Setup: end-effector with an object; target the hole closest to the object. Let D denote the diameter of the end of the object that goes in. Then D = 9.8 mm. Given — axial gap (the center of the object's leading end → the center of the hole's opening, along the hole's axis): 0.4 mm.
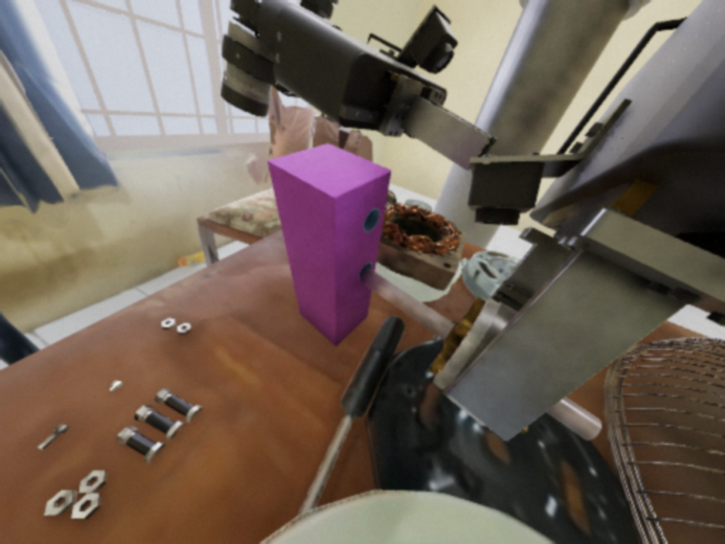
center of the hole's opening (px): (365, 271)
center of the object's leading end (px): (365, 275)
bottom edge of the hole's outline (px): (359, 279)
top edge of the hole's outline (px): (371, 263)
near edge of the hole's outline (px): (362, 268)
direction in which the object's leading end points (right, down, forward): [-0.76, -0.51, 0.41]
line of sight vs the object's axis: 67°
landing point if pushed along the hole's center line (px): (364, 274)

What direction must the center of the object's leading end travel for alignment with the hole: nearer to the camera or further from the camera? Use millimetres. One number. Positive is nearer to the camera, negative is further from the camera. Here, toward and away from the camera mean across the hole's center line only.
+2.0

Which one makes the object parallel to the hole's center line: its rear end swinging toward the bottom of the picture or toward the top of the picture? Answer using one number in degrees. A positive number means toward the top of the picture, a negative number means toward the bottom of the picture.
0
